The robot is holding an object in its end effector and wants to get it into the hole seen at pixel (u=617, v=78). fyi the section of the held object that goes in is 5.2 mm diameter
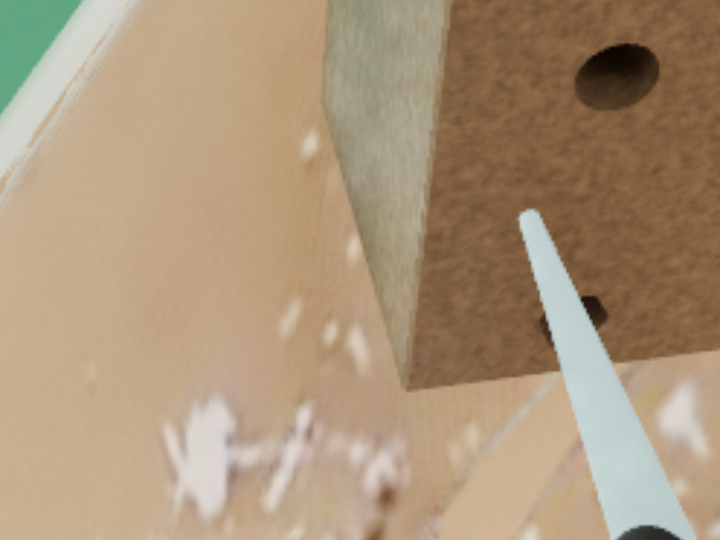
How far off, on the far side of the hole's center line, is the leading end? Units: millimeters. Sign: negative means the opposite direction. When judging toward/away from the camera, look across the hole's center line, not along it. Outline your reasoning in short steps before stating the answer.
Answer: Leading end at (528, 217), hole at (617, 78)
Gap along the axis ≈ 14.3 mm
Pushed straight in, it lands at (478, 80)
Its miss has a component of 49.4 px towards the camera
Scale that way ≈ 9.62 px/mm
Offset = 49.4 / 9.62 = 5.1 mm
Final answer: -5.1
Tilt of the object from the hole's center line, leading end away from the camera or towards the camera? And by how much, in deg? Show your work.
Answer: Leading end at (528, 217)
20 mm back along its center line: (614, 440)
If it were straight, that would be at (611, 444)
The difference has a component of 3.0 px towards the camera
At about 9.52 px/mm, that's 3.0 / 9.52 = 0.3 mm
Its tail end leans asin(0.3 / 20) = 1° that way, so its leading end points away from the camera
Final answer: 1° away
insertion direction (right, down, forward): [-0.29, -0.67, 0.69]
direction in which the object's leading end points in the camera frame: [-0.30, -0.65, 0.70]
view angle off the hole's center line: 45°
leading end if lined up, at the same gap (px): (675, 211)
